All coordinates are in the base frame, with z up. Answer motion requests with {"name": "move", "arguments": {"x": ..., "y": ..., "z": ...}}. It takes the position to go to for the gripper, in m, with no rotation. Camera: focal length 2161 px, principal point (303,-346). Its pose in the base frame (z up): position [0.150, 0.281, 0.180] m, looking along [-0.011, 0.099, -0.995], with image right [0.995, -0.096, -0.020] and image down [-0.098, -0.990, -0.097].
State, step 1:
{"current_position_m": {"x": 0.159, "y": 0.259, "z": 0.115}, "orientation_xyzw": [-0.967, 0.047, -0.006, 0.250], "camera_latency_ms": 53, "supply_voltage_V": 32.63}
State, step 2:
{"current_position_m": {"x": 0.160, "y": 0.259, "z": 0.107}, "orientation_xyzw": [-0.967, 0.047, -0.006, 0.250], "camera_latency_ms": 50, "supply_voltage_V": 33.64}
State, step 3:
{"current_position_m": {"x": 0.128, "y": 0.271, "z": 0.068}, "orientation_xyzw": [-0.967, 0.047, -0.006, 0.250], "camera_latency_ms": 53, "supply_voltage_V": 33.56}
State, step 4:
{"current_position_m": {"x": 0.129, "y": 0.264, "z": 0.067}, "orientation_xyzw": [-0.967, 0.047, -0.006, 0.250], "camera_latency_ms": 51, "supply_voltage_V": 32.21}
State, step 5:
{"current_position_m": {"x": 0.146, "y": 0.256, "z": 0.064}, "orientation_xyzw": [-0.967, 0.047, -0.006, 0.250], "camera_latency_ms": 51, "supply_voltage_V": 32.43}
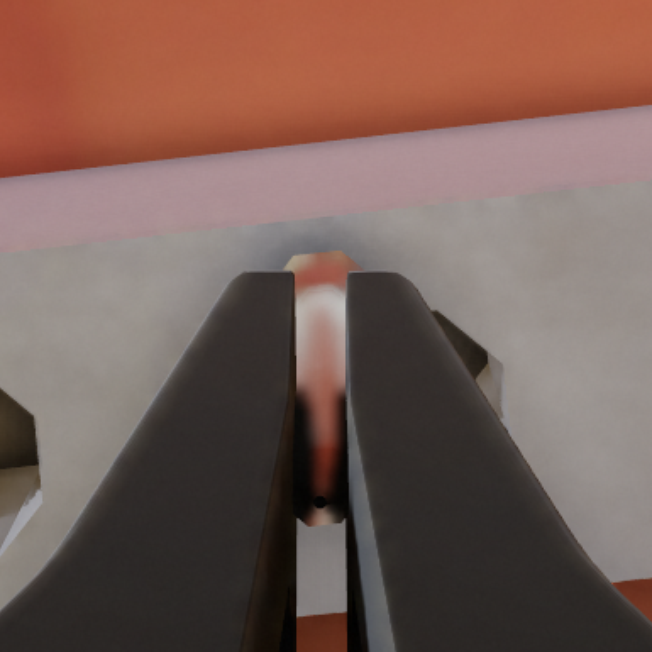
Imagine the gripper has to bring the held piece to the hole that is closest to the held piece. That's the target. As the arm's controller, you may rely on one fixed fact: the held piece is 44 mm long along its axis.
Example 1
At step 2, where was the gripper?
{"x": 0.160, "y": 0.259, "z": 0.107}

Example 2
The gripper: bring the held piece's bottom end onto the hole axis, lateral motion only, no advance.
{"name": "move", "arguments": {"x": 0.151, "y": 0.248, "z": 0.064}}

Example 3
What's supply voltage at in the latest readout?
32.43 V
